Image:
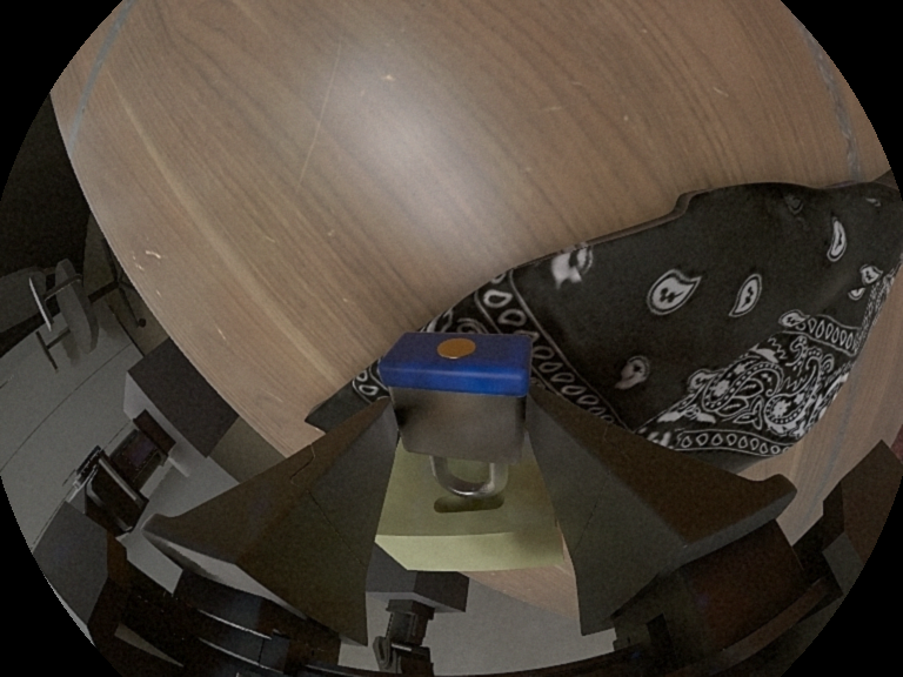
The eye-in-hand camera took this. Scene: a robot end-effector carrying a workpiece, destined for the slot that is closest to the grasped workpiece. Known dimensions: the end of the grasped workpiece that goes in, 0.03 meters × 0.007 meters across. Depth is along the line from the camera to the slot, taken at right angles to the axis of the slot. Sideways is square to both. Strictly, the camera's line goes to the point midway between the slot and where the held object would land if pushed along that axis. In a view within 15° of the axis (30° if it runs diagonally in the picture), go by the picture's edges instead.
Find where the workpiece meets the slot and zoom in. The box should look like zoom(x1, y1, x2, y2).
zoom(290, 280, 570, 560)
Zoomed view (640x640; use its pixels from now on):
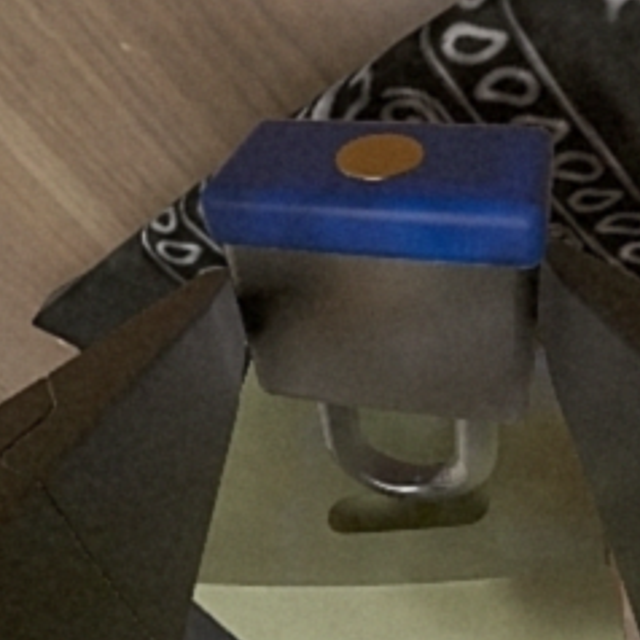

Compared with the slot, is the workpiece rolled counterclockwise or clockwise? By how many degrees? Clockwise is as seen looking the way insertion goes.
7° clockwise

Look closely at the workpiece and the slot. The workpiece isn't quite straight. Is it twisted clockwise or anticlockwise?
clockwise

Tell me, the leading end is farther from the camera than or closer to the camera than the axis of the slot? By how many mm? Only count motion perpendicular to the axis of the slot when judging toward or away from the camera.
1.3 mm closer

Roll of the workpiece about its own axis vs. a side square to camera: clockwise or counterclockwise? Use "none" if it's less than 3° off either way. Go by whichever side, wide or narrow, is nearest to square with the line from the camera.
Clockwise

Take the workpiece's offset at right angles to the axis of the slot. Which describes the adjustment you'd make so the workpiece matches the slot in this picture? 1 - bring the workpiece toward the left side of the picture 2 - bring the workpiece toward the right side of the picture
1

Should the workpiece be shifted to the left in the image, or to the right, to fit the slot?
It should be shifted to the left.

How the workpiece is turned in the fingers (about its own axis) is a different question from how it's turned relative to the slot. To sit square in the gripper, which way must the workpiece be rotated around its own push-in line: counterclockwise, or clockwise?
It must be rotated counterclockwise, by 15 degrees.

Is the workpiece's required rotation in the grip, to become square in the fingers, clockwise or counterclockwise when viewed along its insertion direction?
Counterclockwise
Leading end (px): [413, 493]
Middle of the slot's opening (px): [406, 510]
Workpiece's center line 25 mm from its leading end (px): [404, 405]
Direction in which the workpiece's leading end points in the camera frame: [0.10, 0.88, 0.46]
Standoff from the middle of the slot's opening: 5.7 mm
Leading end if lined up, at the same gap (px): [397, 495]
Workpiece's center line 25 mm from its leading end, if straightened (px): [368, 410]
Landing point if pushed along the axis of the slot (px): [422, 508]
